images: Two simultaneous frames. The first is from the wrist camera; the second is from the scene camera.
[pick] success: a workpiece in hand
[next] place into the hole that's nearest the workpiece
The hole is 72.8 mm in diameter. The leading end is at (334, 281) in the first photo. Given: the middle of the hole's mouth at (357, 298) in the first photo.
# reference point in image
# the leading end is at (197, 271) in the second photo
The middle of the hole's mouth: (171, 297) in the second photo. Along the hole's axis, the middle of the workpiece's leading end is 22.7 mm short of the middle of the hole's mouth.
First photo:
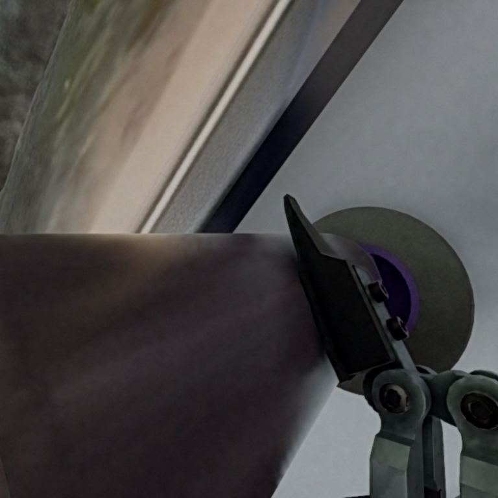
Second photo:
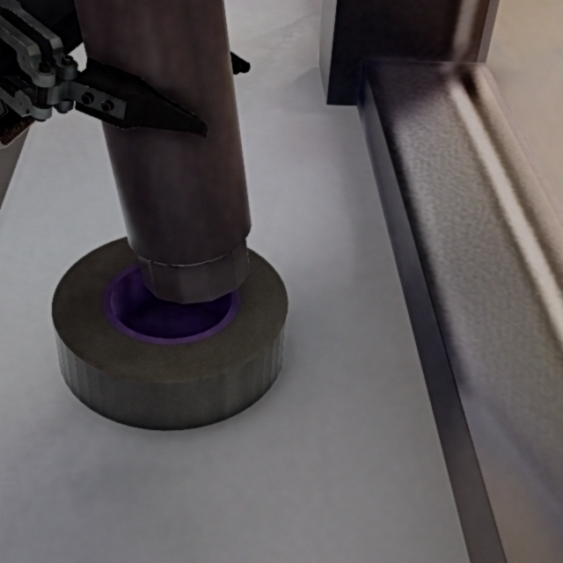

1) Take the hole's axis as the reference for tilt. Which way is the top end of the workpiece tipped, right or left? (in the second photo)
It's tipped left.

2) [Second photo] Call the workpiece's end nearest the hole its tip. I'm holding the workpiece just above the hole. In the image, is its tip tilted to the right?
Yes

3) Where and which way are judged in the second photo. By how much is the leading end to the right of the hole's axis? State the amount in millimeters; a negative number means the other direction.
15.5

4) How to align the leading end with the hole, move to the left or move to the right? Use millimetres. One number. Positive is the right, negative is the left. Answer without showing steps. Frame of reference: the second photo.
-15.5

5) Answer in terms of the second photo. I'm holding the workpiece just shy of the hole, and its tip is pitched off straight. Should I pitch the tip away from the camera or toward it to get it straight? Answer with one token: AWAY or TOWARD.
AWAY

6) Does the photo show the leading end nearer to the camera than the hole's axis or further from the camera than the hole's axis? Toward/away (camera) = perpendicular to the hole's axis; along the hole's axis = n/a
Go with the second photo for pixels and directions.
nearer

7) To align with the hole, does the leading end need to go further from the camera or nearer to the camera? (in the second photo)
further

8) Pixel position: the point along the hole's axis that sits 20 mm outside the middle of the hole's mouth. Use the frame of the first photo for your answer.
(349, 299)

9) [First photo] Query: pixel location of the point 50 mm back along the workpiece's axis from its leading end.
(310, 294)

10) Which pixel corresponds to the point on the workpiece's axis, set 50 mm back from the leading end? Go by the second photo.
(184, 198)

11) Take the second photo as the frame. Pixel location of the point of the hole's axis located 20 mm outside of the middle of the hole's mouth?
(170, 272)

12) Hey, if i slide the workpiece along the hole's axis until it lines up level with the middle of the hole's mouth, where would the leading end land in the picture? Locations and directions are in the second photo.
(197, 300)

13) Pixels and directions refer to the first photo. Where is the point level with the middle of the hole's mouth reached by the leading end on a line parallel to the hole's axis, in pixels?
(343, 281)
